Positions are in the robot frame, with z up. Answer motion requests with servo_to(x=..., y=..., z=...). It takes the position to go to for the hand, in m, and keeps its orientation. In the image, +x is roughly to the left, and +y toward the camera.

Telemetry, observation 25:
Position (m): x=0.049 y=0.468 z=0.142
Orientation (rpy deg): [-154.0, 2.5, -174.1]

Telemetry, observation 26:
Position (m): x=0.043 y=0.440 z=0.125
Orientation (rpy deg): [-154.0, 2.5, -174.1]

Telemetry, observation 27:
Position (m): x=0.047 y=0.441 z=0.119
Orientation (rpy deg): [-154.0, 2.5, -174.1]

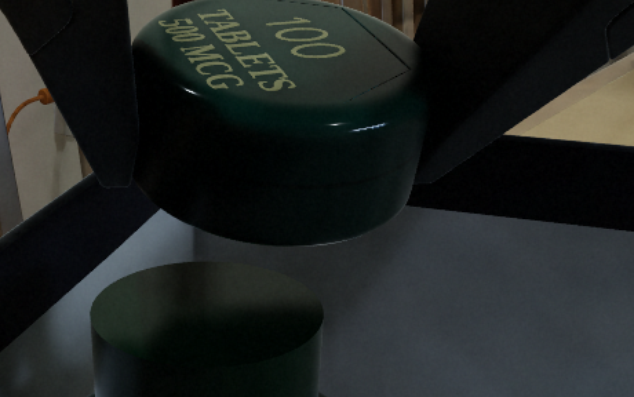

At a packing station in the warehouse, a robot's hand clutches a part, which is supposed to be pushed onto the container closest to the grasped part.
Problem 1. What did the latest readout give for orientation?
[-154.0, 2.5, -174.1]

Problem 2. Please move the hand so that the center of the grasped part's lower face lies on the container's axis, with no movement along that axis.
servo_to(x=0.057, y=0.457, z=0.119)

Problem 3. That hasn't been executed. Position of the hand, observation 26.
x=0.043 y=0.440 z=0.125

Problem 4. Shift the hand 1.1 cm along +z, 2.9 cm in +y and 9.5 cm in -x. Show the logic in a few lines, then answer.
Now at x=0.047 y=0.441 z=0.119
Move by x=-0.095 y=0.029 z=0.011
x: 0.047 - 0.095 = -0.048
y: 0.441 + 0.029 = 0.470
z: 0.119 + 0.011 = 0.130
So: servo_to(x=-0.048, y=0.470, z=0.130)
